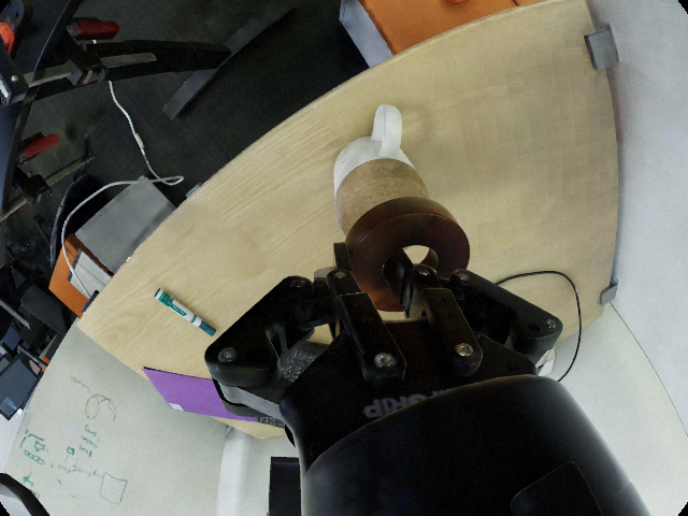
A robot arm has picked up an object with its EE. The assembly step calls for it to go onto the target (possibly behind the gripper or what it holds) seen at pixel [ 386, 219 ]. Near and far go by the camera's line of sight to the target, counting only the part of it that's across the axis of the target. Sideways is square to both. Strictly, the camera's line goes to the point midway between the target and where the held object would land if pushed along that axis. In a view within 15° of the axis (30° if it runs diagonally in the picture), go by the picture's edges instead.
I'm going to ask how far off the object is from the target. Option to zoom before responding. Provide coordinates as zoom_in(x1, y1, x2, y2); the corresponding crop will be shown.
zoom_in(270, 100, 510, 340)
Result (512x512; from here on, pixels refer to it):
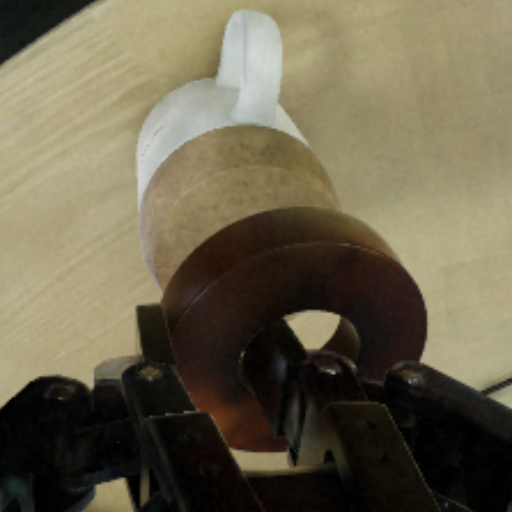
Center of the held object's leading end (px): (284, 320)
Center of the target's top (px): (250, 255)
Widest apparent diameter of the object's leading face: 255 px
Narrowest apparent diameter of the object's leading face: 196 px
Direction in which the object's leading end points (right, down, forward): [-0.09, -0.63, 0.77]
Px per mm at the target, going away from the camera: 2.2
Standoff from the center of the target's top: 62.8 mm
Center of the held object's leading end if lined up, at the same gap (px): (281, 356)
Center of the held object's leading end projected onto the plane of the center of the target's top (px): (251, 223)

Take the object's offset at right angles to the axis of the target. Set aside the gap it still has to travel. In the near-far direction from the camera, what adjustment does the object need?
Move it farther from the camera.

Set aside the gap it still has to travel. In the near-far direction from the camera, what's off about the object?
It's too near the camera.

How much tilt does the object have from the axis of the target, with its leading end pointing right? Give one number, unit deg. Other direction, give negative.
-2

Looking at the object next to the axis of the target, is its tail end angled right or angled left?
Right
